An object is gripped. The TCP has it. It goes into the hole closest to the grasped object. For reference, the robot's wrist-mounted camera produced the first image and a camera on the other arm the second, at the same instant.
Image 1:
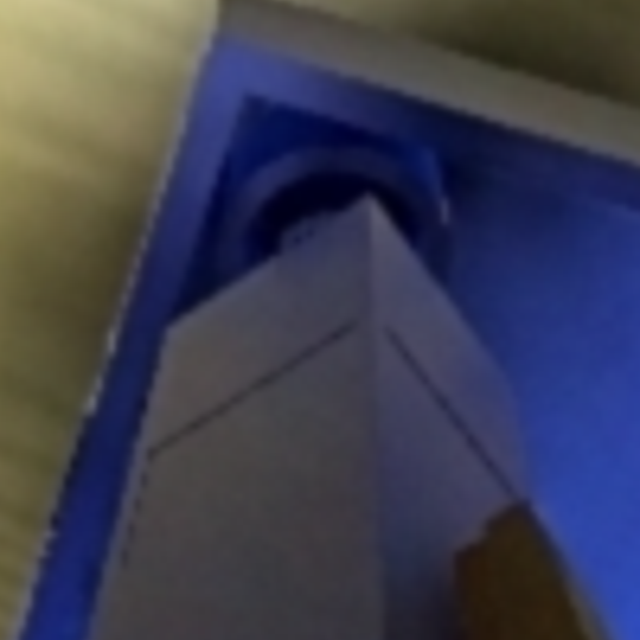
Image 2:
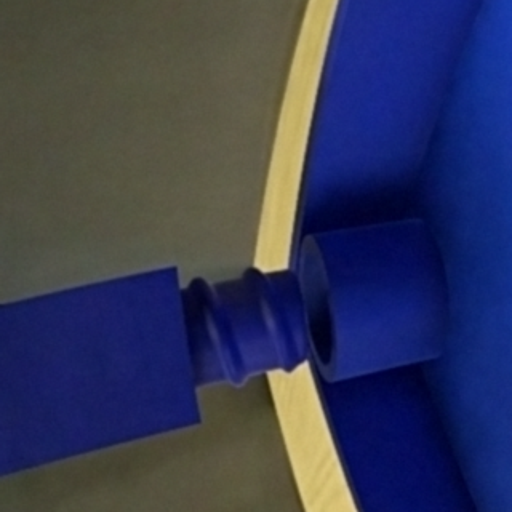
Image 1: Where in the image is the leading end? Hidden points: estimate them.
(339, 282)
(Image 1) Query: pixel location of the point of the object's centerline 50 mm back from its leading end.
(335, 446)
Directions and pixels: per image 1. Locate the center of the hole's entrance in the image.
(334, 256)
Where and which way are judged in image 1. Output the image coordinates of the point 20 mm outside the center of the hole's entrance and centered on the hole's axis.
(334, 316)
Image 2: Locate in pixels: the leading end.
(298, 316)
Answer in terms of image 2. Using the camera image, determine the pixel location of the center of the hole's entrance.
(316, 309)
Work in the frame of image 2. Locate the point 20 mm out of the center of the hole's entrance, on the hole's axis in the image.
(228, 327)
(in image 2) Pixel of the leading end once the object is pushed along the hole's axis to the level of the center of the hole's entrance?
(319, 311)
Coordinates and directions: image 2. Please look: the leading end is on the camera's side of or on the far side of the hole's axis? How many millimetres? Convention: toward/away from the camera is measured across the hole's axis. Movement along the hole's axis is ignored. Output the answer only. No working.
camera's side, 1.8 mm
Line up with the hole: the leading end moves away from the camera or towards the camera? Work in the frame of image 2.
away
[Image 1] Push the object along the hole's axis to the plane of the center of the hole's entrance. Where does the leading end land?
(338, 268)
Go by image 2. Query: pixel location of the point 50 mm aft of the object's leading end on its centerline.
(73, 365)
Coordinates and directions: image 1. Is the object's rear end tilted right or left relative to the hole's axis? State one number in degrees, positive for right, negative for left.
-1
